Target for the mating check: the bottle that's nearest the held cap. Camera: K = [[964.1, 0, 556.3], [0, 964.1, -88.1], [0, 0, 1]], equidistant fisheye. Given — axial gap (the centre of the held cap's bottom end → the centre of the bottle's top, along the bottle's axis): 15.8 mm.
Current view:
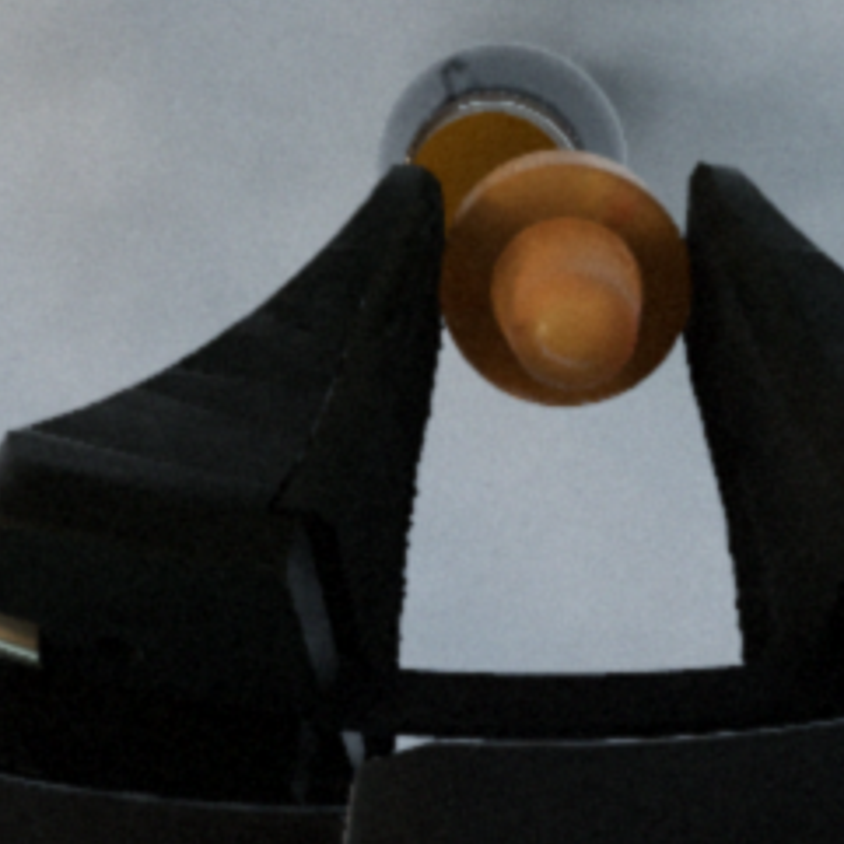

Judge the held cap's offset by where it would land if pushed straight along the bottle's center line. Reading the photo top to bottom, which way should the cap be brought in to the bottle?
Toward the top
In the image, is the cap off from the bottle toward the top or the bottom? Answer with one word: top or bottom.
bottom
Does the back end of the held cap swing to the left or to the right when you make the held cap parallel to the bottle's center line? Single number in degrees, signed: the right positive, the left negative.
1
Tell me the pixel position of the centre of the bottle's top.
[490, 194]
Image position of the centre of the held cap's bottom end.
[561, 263]
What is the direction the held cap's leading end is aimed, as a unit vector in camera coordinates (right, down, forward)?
[-0.02, 0.21, 0.98]
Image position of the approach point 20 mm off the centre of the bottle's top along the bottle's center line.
[485, 208]
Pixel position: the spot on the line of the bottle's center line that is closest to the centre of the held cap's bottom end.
[486, 205]
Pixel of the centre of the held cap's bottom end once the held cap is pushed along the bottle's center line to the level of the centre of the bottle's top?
[557, 247]
